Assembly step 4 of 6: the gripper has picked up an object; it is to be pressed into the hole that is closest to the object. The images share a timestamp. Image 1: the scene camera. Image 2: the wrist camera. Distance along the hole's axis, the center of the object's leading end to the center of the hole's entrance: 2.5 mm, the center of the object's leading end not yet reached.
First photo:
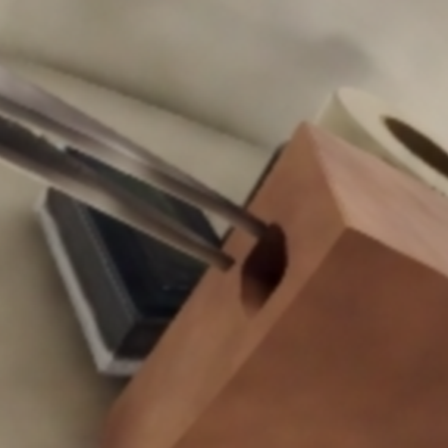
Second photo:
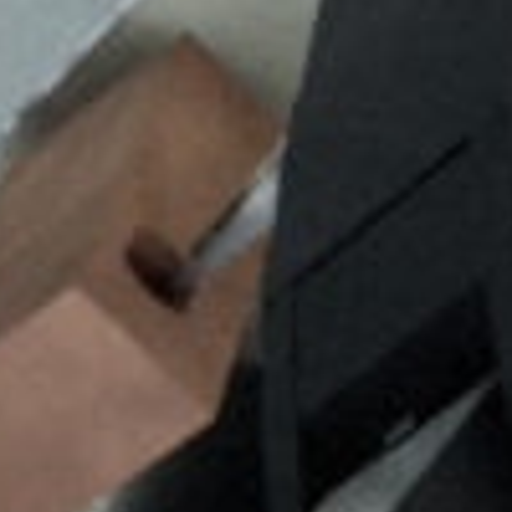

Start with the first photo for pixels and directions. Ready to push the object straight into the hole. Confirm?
No. Tilt the object's tail end 5° down in the image and 14° away from the camera, pivoting on its leading end. Shift the object 1.4 mm down in the image and 1.0 mm towards the camera. Then slide it straight in.
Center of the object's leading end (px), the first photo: [245, 248]
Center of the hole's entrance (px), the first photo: [262, 269]
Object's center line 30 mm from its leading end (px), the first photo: [20, 123]
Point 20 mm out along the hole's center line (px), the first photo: [104, 201]
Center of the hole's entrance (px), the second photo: [161, 269]
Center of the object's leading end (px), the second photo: [183, 270]
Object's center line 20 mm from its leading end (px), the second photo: [275, 189]
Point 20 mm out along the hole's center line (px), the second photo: [280, 184]
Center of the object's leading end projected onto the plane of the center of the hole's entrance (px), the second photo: [168, 281]
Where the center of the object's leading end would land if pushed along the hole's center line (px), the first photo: [264, 256]
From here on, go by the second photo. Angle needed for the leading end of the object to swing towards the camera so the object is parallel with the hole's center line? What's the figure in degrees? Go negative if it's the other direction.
14
